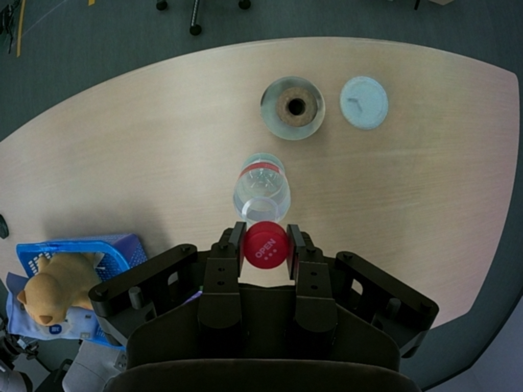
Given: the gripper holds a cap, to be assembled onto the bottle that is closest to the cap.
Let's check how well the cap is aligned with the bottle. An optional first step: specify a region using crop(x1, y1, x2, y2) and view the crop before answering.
crop(210, 170, 310, 270)
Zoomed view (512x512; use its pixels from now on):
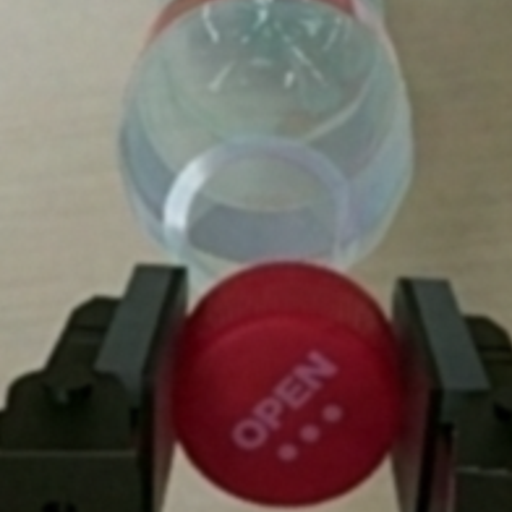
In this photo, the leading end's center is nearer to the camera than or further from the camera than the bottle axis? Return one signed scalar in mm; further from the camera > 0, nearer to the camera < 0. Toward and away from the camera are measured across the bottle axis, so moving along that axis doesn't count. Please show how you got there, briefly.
Leading end at [287, 361], bottle at [261, 229]
Gap along the axis ≈ 40.5 mm
Pushed straight on, it lands at [287, 232]
Its miss has a component of 2.6 px further from the camera
Scale that way ≈ 5.58 px/mm
Offset = 2.6 / 5.58 = 0.5 mm
So: 0.5
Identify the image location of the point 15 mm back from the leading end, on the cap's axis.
[286, 419]
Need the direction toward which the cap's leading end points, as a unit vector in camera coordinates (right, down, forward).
[0.03, -0.29, 0.96]
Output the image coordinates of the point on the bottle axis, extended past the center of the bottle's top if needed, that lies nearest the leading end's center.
[256, 357]
